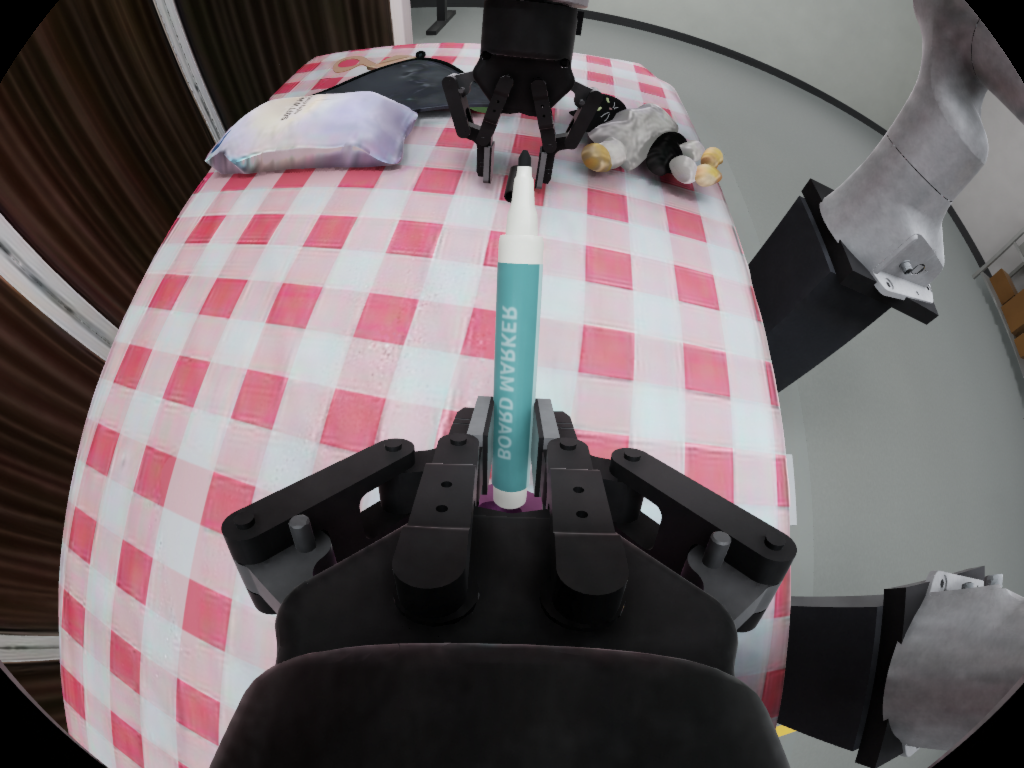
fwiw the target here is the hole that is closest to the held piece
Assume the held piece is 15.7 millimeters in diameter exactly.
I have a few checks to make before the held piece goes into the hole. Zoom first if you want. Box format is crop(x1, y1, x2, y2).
crop(400, 380, 610, 590)
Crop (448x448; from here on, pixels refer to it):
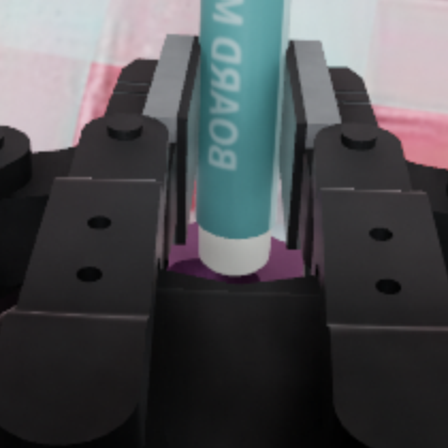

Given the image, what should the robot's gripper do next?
Tilt the held piece's tail end 4° right and 14° to the far side, pivoting on its leading end. Shift the held piece 3.4 mm left and 2.8 mm to the near side. Then slide it straight in.

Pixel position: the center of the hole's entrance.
(214, 276)

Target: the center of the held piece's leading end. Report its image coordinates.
(233, 257)

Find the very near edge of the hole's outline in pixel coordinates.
(211, 295)

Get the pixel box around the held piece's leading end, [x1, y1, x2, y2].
[198, 238, 268, 278]

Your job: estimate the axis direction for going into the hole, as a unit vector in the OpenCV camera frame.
[-0.12, 0.99, 0.09]

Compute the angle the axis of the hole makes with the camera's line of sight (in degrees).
67°

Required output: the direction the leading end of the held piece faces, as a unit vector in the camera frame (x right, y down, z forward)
[-0.04, 0.94, 0.33]

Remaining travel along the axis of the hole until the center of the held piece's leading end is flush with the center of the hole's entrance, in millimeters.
3.4 mm

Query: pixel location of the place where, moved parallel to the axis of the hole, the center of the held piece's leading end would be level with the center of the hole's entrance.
(231, 273)

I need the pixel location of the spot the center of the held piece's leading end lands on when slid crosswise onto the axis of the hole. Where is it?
(216, 260)
